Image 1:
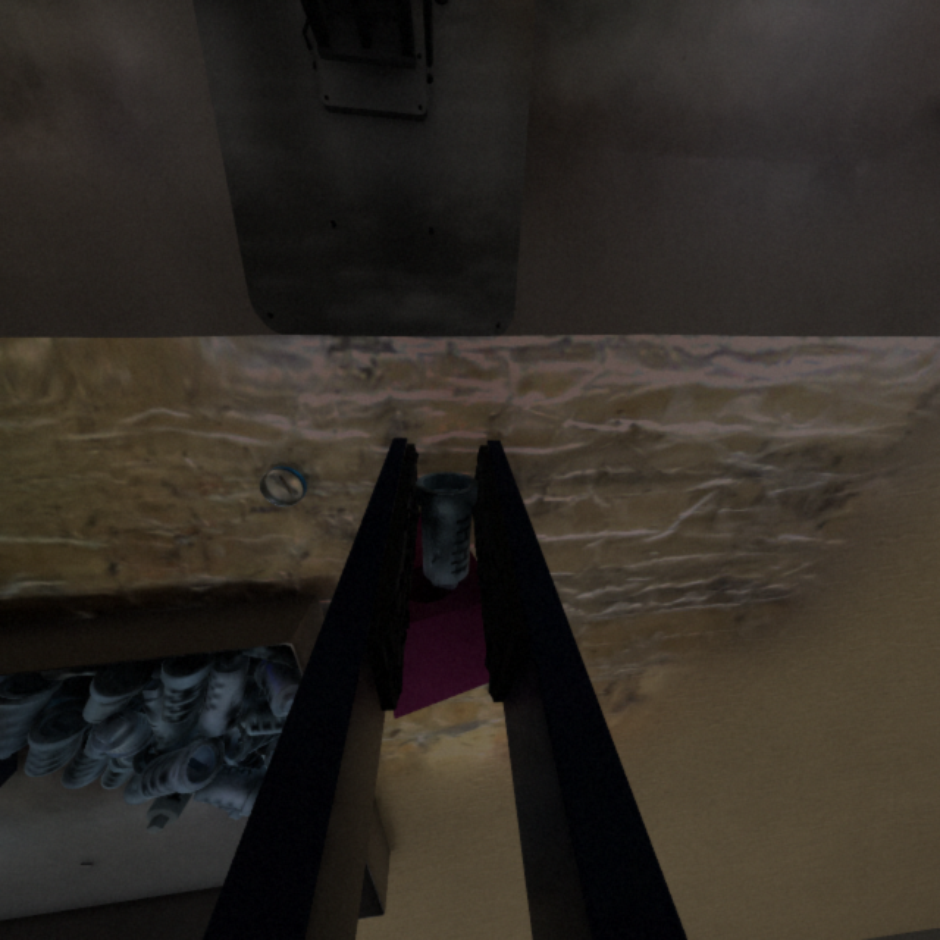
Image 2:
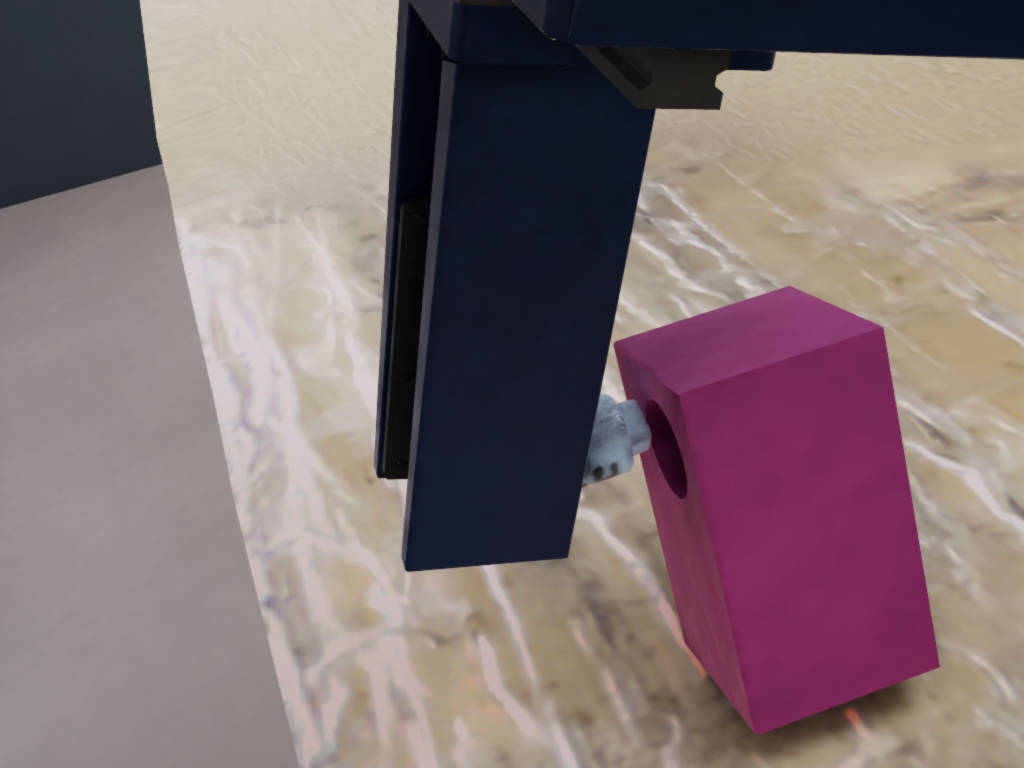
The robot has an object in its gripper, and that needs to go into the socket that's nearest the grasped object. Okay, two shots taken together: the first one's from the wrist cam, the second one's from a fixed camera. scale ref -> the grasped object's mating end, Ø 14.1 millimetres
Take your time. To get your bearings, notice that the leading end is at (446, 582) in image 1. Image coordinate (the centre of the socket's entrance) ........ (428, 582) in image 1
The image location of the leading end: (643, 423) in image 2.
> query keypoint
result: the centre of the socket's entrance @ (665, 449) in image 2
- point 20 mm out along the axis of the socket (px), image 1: (426, 526)
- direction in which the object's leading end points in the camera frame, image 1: [-0.03, 0.94, 0.33]
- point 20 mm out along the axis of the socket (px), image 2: (552, 487)
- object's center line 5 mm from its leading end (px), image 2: (615, 432)
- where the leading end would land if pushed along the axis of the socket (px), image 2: (651, 420)
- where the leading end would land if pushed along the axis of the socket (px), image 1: (446, 586)
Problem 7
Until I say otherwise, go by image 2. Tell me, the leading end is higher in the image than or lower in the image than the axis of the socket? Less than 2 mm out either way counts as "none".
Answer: higher
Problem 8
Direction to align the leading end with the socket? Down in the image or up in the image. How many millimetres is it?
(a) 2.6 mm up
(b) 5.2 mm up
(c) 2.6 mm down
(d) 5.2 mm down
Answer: d
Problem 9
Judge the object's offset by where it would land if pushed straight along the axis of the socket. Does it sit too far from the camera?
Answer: Yes.
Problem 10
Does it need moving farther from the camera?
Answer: No.
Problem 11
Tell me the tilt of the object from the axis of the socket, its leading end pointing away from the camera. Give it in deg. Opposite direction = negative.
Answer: -1
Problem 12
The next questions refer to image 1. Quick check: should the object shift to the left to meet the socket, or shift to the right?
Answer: It should shift to the left.
